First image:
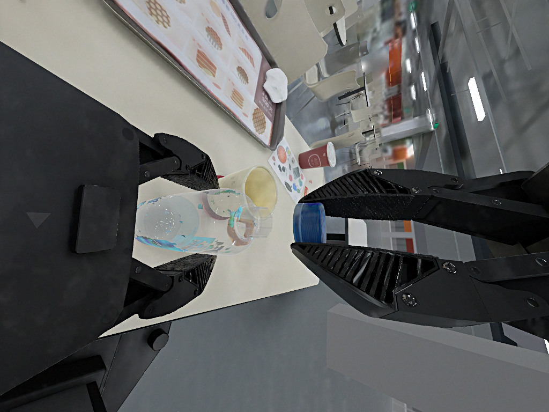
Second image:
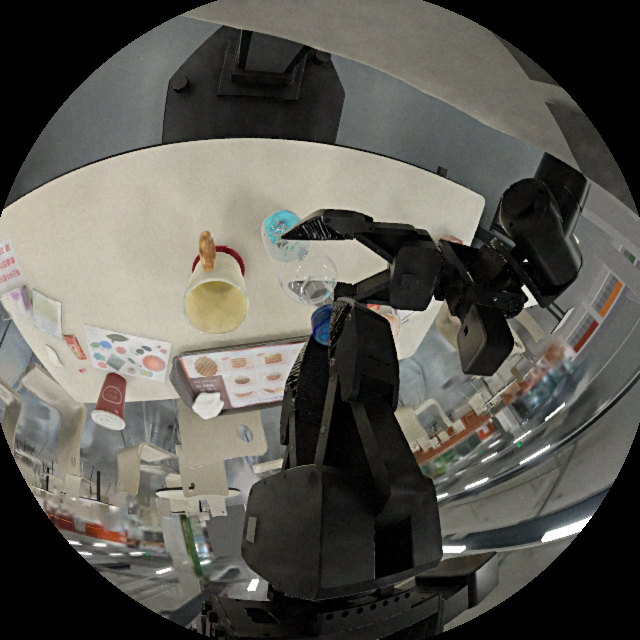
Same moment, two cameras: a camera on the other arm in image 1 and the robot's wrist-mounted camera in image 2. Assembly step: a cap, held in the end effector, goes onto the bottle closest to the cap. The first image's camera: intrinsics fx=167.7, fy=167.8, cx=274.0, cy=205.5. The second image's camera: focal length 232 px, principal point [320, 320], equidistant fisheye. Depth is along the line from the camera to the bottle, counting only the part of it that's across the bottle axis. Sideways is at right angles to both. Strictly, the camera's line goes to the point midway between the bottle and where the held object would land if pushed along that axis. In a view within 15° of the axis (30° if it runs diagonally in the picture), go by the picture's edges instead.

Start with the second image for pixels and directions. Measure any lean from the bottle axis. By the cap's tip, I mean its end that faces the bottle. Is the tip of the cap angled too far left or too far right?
Too far right
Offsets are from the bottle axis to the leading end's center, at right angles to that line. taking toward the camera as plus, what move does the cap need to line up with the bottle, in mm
-3.3 mm
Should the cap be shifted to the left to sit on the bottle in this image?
No
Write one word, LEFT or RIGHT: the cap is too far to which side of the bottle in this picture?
LEFT
